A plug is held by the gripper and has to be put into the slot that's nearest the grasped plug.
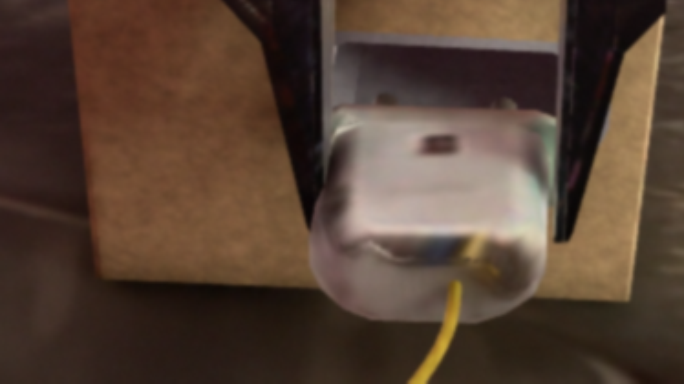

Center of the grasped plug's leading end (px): [445, 102]
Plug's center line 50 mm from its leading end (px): [425, 278]
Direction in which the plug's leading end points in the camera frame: [-0.02, -0.41, 0.91]
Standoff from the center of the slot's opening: 1.2 mm
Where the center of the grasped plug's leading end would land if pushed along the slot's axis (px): [445, 98]
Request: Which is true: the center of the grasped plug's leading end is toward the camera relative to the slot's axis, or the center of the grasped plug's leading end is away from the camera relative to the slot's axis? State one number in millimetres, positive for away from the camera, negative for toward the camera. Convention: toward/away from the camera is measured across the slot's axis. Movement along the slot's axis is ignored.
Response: -0.5
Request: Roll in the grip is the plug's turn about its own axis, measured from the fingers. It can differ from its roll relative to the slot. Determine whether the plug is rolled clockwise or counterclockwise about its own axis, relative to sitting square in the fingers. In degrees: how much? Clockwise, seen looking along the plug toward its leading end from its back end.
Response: 0 deg
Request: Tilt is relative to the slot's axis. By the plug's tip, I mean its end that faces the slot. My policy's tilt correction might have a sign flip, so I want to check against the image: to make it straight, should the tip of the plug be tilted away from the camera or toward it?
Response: The tip should be tilted toward the camera.
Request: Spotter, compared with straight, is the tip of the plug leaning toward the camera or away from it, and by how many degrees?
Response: Away from the camera, 9°
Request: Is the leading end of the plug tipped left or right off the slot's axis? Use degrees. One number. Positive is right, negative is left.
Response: 1
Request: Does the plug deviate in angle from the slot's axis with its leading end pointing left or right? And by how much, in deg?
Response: Right, 1 deg
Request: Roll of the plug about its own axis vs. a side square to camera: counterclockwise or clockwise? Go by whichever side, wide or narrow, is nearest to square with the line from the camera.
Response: Counterclockwise
